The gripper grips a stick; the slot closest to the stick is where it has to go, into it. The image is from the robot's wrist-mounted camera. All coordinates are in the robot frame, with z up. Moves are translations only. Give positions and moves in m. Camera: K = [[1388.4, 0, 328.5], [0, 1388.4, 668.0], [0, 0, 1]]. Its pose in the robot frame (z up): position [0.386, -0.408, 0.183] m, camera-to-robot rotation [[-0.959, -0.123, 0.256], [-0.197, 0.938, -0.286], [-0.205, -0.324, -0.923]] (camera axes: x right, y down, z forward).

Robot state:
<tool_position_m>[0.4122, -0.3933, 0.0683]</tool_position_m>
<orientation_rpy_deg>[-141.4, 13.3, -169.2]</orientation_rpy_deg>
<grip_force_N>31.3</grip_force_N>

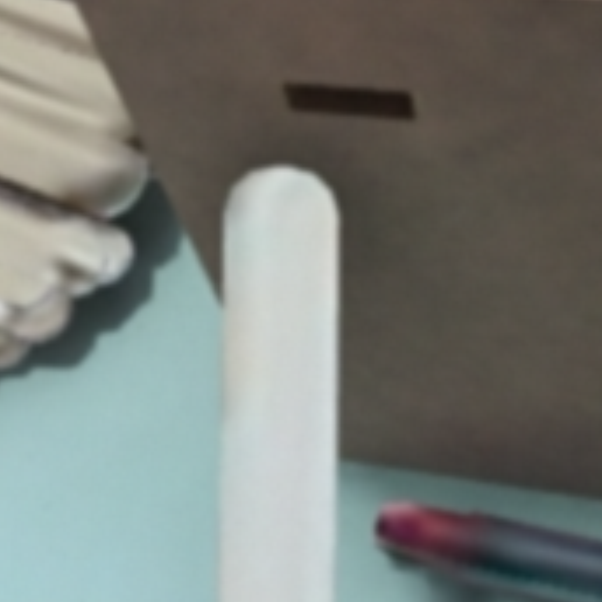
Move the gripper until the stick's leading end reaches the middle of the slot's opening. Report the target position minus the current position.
[-0.0060, -0.0049, 0.0033]
